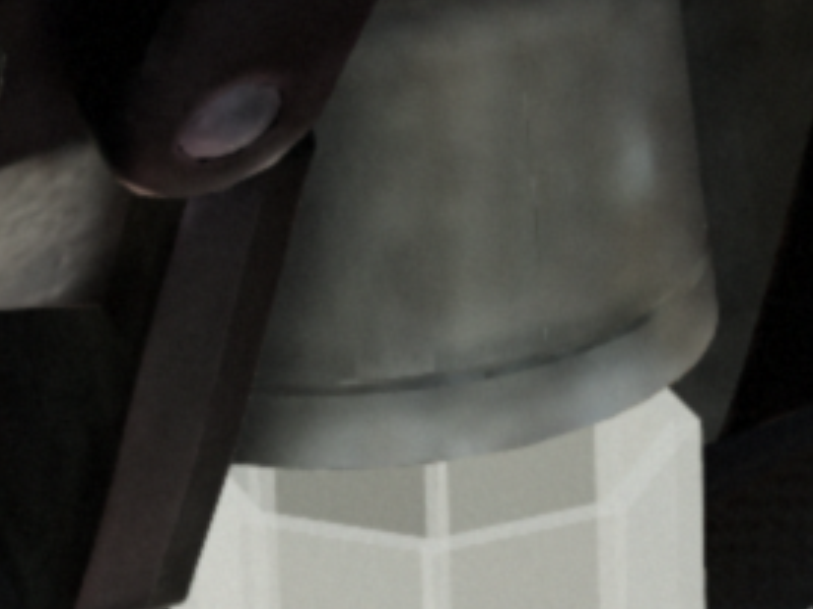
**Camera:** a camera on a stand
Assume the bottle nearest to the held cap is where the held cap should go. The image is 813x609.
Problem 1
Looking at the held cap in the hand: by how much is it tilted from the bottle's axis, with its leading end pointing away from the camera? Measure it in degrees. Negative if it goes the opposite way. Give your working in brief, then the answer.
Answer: If it were straight, the held cap would be seen about 64° from end-on
It's seen about 67° from end-on
Its top leans 67 - 64 = 3° away from the camera, so its leading end points toward the camera
Final answer: -3
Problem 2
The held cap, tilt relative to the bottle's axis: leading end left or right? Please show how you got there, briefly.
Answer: Leading end at [396, 349]
10 mm back along its center line: [376, 160]
If it were straight, that would be at [387, 164]
The difference has a component of 10.3 px left
At about 20.59 px/mm, that's 10.3 / 20.59 = 0.5 mm
Its top leans asin(0.5 / 10) = 3° that way, so its leading end points right
Final answer: Right
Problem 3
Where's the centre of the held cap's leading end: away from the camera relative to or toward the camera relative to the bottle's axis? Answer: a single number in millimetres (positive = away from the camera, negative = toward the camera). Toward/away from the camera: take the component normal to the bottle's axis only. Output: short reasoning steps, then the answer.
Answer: Leading end at [396, 349], bottle at [434, 425]
Gap along the axis ≈ 3.6 mm
Pushed straight on, it lands at [399, 414]
Its miss has a component of 11.9 px away from the camera
Scale that way ≈ 9.16 px/mm
Offset = 11.9 / 9.16 = 1.3 mm
Final answer: 1.3
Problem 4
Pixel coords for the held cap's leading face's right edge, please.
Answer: [718, 318]
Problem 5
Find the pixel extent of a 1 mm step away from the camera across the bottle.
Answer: 9.2
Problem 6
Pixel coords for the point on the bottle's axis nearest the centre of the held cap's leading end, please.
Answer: [430, 359]
